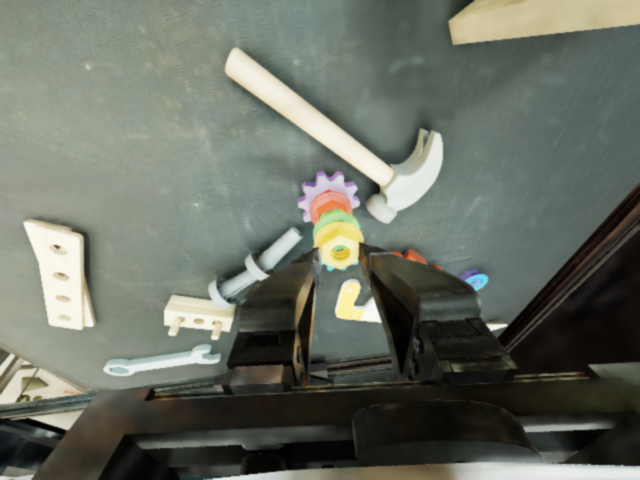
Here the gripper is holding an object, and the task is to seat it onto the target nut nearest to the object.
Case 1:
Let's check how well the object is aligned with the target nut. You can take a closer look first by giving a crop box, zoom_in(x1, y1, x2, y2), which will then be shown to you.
zoom_in(290, 190, 390, 290)
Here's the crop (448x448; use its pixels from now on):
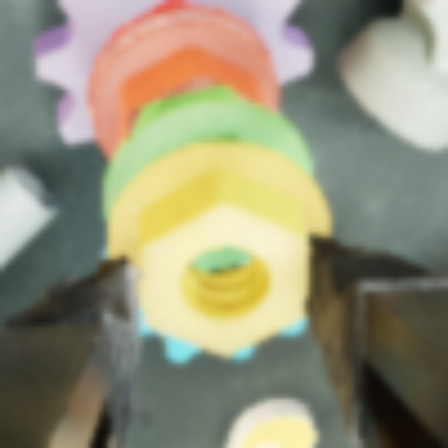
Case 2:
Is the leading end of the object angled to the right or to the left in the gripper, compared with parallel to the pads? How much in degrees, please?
0°
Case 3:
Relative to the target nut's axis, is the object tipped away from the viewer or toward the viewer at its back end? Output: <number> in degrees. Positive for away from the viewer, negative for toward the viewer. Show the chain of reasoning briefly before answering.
If it were straight, the object would be seen about 41° from end-on
It's seen about 33° from end-on
Its back end leans 41 - 33 = 8° toward the viewer, so its leading end points away from the viewer
Final answer: -8
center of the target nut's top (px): (209, 194)
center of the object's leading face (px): (218, 237)
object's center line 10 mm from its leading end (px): (223, 274)
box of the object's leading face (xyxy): [107, 138, 329, 325]
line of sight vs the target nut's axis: 38°
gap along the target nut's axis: 10.8 mm
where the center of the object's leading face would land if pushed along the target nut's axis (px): (207, 195)
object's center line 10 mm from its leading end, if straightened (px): (229, 280)
